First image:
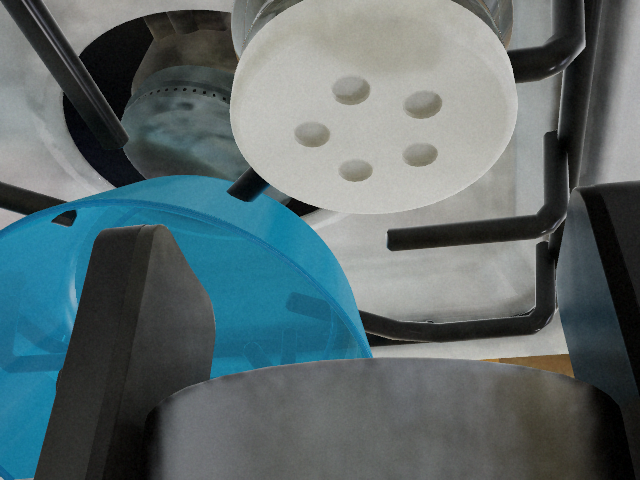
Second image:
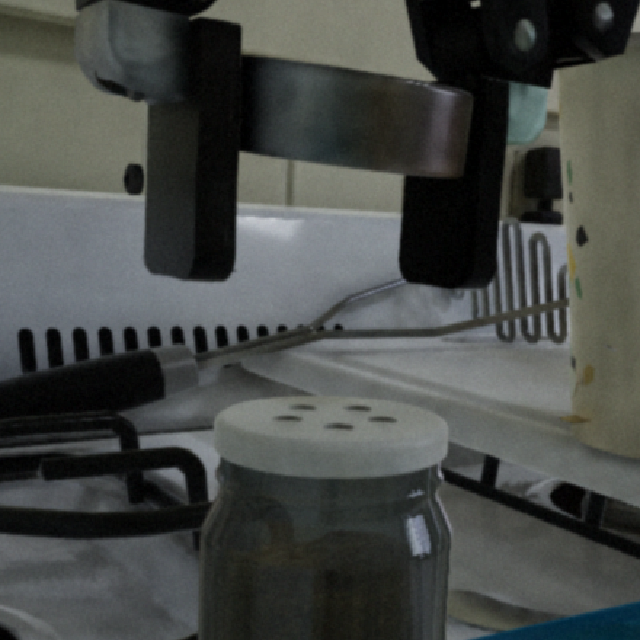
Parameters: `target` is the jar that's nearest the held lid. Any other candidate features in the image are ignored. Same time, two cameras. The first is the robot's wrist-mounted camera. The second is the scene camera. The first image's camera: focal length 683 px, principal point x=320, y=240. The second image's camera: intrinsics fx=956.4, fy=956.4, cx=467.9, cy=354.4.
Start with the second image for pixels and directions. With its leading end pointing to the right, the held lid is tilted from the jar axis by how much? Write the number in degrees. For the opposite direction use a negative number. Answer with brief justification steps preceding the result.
Leading end at x=334, y=159
10 mm back along its center line: x=340, y=99
If it were straight, that would be at x=337, y=98
The difference has a component of 3.9 px to the right
At about 6.09 px/mm, that's 3.9 / 6.09 = 0.6 mm
Its tail end leans asin(0.6 / 10) = 3° that way, so its leading end points to the left
Answer: -3
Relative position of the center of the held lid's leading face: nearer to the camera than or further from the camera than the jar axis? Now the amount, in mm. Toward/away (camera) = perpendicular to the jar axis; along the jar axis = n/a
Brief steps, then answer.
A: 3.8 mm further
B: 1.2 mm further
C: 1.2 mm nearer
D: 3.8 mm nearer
The second image: leading end at x=334, y=159, jar at x=333, y=415
The first image: leading end at x=377, y=427, jar at x=371, y=133
Let g be the gap along the axis, d the offset away from the second image's camera, and s the offset to the right in the second image
s ≈ -1.9 mm
In the second image it looks 42.8 mm out along the axis: 0.98 g + 0.2 d = 42.8
In the first image it looks 28.0 mm out along the axis: 0.72 g - 0.63 d + 0.27 s = 28.0
Solving: g = 42.9 mm, d = 3.8 mm
Answer: A
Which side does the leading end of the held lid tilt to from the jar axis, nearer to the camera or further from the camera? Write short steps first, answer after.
If it were straight, the held lid would be seen about 93° from end-on
It's seen about 88° from end-on
Its tail end leans 93 - 88 = 5° nearer to the camera, so its leading end points further from the camera
Answer: Further
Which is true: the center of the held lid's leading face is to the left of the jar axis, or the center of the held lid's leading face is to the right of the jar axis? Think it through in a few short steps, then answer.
Leading end at x=334, y=159, jar at x=333, y=415
Gap along the axis ≈ 42.9 mm
Pushed straight on, it lands at x=323, y=410
Its miss has a component of 10.9 px to the left
Scale that way ≈ 5.87 px/mm
Offset = 10.9 / 5.87 = 1.9 mm
Answer: Left
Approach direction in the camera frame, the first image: [0.03, -0.82, 0.57]
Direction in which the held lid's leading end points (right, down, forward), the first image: [0.00, -0.88, 0.47]
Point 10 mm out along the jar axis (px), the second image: x=336, y=357
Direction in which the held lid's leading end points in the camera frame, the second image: [-0.14, 0.97, 0.22]
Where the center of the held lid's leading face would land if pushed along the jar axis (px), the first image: x=370, y=109
